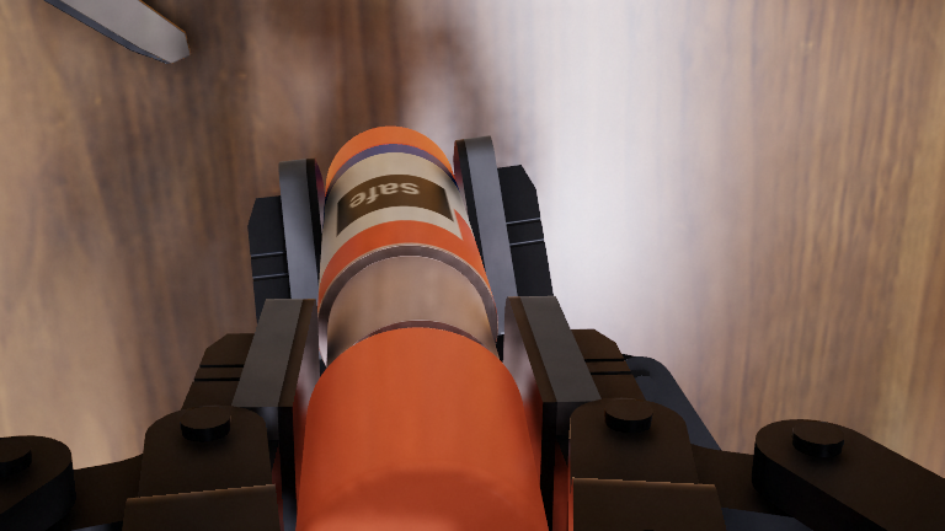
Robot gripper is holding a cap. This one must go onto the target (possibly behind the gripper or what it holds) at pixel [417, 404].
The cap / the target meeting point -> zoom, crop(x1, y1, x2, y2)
crop(200, 121, 610, 531)
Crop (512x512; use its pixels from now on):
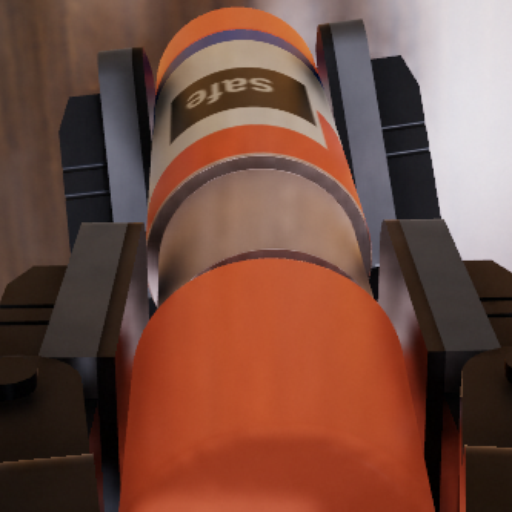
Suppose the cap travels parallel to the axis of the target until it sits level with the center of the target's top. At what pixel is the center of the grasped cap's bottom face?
[265, 348]
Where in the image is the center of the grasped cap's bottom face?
[269, 377]
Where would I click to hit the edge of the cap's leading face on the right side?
[403, 362]
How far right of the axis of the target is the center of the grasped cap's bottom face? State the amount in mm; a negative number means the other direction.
-0.4
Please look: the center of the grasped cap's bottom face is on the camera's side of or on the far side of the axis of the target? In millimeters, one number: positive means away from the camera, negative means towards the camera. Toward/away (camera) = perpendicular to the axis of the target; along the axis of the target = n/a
-0.8
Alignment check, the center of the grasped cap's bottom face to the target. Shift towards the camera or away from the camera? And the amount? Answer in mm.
Away, 0.8 mm
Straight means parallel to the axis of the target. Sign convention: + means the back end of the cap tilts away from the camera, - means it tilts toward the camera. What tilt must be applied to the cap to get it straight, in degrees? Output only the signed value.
-4
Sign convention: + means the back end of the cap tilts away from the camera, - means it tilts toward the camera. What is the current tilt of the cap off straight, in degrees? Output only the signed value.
+4
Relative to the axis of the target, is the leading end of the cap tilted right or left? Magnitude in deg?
Right, 2°
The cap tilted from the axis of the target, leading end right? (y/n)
Yes
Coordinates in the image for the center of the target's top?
[270, 354]
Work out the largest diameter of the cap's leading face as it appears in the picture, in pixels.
271 px
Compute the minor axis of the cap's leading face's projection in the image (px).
229 px
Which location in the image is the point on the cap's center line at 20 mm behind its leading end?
[275, 502]
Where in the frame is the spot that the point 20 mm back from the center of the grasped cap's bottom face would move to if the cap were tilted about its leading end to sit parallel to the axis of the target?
[282, 488]
